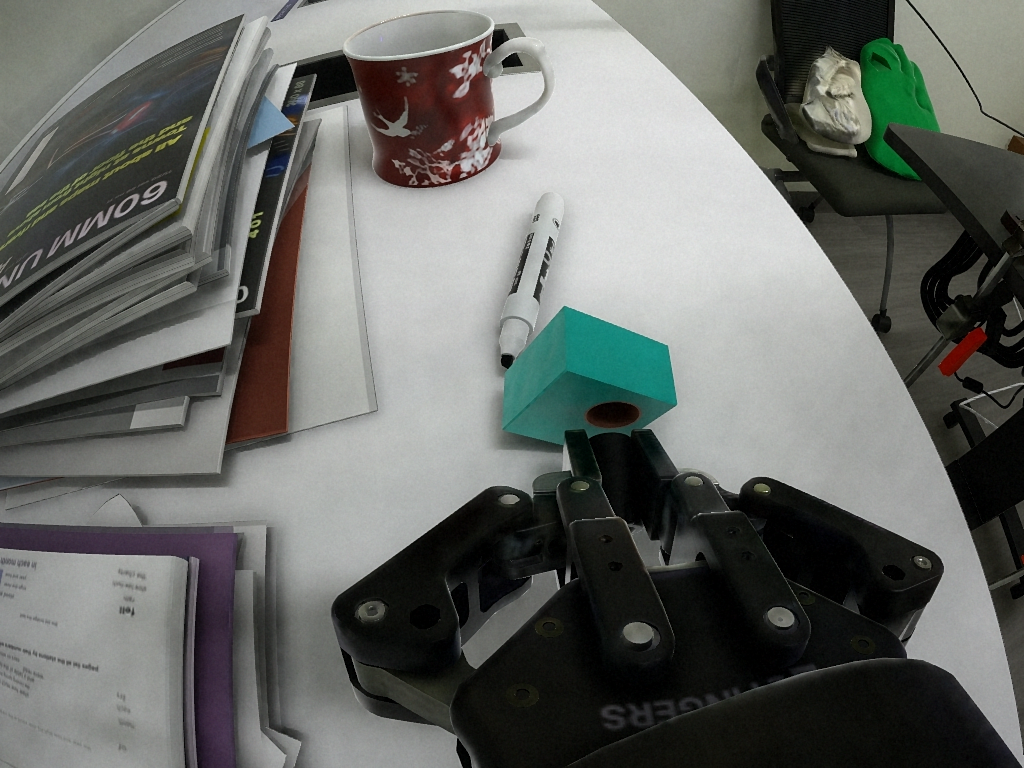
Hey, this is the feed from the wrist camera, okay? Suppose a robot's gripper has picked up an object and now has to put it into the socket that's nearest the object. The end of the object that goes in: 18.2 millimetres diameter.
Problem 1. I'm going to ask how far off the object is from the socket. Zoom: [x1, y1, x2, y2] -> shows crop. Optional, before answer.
[520, 370, 700, 550]
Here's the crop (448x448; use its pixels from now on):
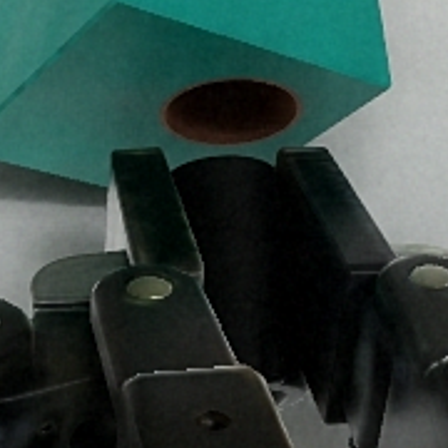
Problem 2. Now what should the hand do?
Tilt the object's back end 2° left and 2° toward the camera, pivoting on its leading end. Shift the object 2 mm right and 4 mm toward the camera. Then guide it straight in.
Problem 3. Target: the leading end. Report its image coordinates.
[219, 178]
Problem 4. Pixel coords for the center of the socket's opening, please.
[231, 113]
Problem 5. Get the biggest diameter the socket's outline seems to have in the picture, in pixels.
132
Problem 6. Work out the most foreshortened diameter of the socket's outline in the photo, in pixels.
63
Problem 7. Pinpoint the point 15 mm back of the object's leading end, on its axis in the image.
[229, 278]
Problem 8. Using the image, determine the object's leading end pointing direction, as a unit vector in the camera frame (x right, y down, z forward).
[-0.01, -0.86, 0.51]
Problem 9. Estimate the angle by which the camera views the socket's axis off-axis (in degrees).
62
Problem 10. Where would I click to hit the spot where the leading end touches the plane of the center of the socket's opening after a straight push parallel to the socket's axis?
[216, 129]
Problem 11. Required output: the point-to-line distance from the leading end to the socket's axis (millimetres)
5
